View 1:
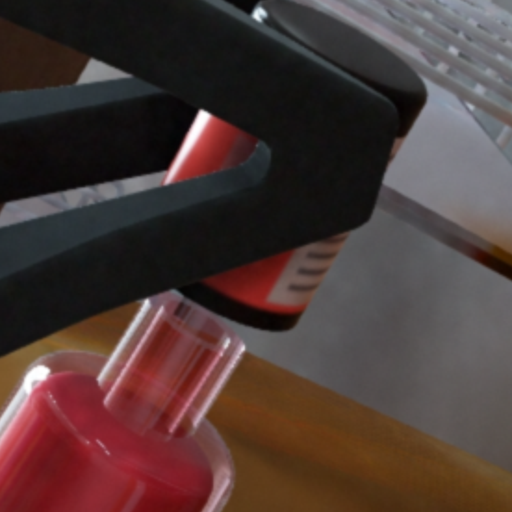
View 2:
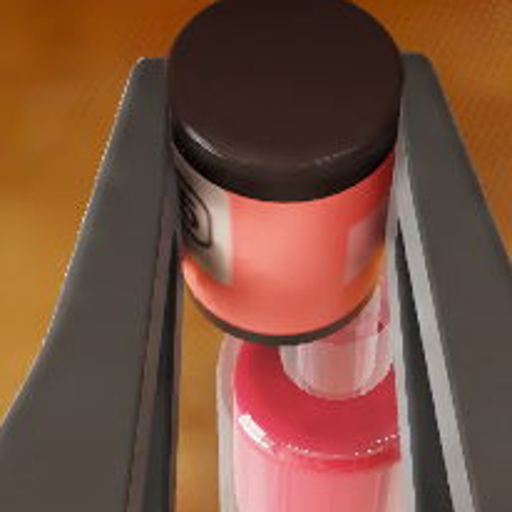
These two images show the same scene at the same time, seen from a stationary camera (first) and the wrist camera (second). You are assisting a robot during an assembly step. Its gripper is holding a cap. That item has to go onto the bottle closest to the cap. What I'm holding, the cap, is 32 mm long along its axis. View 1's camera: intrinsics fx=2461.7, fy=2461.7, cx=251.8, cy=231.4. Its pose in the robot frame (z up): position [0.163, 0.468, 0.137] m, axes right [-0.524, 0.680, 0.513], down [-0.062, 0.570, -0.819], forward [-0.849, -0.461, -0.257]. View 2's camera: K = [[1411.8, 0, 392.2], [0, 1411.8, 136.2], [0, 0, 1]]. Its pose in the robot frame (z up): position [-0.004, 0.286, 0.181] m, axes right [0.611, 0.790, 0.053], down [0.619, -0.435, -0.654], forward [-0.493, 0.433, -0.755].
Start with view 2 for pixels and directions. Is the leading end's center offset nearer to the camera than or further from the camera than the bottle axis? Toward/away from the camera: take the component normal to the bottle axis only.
further
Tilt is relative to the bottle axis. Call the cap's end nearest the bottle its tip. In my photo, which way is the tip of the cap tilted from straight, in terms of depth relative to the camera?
Away from the camera
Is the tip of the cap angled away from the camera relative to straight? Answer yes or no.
yes
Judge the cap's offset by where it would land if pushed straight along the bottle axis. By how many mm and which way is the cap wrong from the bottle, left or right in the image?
6.3 mm left
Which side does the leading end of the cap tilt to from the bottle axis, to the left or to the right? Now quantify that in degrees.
left, 1°
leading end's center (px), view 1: [215, 278]
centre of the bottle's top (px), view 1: [196, 322]
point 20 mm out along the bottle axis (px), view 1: [287, 178]
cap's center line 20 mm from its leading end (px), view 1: [296, 133]
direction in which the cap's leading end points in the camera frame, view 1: [-0.47, 0.83, 0.30]
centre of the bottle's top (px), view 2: [339, 293]
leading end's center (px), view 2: [281, 257]
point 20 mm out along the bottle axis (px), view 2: [344, 178]
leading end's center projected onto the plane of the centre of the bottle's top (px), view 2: [281, 278]
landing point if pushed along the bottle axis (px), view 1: [199, 304]
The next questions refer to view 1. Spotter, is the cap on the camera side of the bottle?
No
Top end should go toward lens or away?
away
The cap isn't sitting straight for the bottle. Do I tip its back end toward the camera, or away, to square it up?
Away
